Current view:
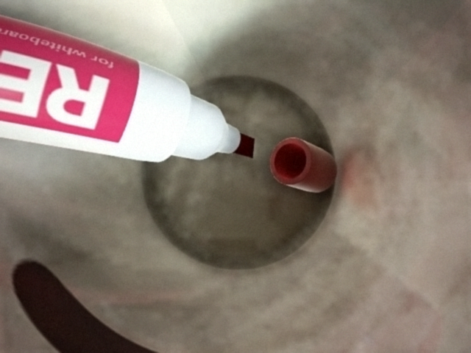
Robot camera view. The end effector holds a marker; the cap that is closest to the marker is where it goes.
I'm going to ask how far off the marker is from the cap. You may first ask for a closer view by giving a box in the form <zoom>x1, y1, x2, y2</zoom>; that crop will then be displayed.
<zoom>140, 60, 370, 290</zoom>
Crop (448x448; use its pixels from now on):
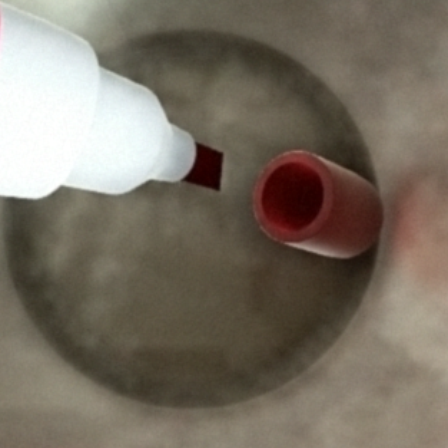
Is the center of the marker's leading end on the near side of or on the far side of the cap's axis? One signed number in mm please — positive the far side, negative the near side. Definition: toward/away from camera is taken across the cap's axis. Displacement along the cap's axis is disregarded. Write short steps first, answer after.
Leading end at [214, 173], cap at [291, 196]
Gap along the axis ≈ 25.5 mm
Pushed straight in, it lands at [304, 204]
Its miss has a component of 14.4 px to the near side
Scale that way ≈ 5.06 px/mm
Offset = 14.4 / 5.06 = 2.8 mm
Answer: -2.8
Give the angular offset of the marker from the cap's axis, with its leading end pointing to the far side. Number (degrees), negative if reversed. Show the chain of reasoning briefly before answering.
If it were straight, the marker would be seen about 39° from end-on
It's seen about 41° from end-on
Its rear end leans 41 - 39 = 2° to the far side, so its leading end points to the near side
Answer: -2
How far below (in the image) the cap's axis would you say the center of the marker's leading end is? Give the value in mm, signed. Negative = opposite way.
+0.6
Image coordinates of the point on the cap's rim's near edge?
[321, 207]
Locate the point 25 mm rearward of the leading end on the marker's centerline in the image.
[43, 121]
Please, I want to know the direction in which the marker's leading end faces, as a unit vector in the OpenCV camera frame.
[0.67, 0.12, 0.73]
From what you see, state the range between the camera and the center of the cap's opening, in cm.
8.3 cm
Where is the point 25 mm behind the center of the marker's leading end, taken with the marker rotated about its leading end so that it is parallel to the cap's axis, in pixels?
[48, 121]
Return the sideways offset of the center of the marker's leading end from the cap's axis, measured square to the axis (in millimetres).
2.9 mm
